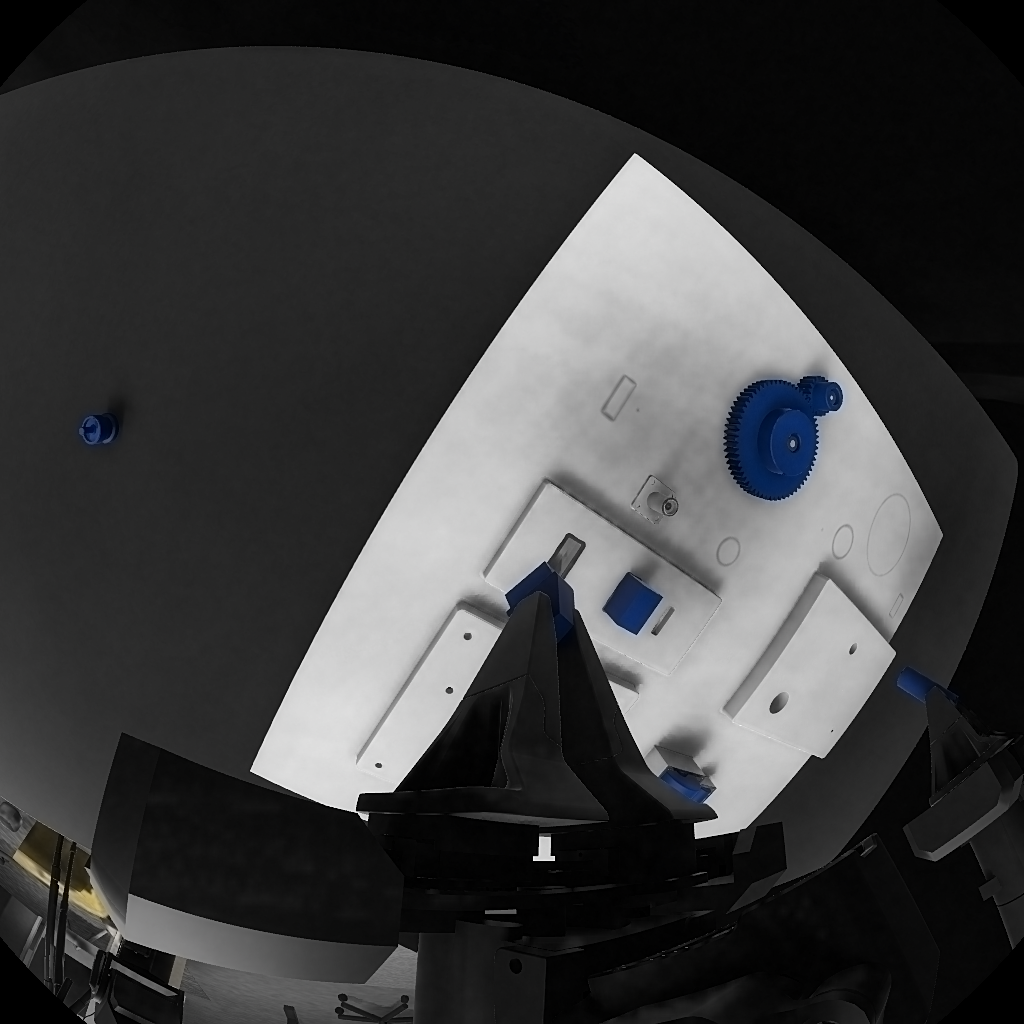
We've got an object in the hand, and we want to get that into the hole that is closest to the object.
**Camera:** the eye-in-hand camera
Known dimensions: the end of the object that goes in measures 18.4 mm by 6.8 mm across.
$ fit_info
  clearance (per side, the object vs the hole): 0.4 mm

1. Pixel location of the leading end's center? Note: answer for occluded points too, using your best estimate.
(530, 583)
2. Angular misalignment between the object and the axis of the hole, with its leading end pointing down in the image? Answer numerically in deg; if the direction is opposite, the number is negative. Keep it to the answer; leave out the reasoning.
-12
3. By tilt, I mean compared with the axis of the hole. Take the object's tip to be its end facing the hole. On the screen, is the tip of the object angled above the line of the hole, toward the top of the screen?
Yes
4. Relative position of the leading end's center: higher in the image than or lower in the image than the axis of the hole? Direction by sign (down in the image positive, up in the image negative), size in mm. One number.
-4.5
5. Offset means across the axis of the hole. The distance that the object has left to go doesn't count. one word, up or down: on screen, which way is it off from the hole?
up
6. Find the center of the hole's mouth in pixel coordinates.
(563, 559)
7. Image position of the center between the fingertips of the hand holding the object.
(544, 604)
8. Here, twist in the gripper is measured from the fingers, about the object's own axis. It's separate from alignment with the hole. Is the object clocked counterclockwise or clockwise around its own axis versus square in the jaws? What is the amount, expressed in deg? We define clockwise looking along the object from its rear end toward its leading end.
Clockwise, 13°
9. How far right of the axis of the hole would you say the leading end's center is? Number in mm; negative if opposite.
-22.6
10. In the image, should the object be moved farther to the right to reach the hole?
Yes
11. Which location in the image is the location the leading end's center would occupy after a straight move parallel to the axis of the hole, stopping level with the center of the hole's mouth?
(511, 553)
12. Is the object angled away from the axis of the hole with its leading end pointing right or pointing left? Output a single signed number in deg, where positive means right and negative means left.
-5
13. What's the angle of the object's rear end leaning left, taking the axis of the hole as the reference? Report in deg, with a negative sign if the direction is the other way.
-5
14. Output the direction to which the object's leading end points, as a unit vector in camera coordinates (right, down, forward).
[-0.26, -0.41, 0.87]
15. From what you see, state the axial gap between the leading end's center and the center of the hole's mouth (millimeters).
35.1 mm
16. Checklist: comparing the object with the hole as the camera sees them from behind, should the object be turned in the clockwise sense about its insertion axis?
No
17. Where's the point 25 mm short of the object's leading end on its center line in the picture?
(554, 627)
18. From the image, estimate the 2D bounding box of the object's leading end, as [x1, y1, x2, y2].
[504, 560, 555, 605]
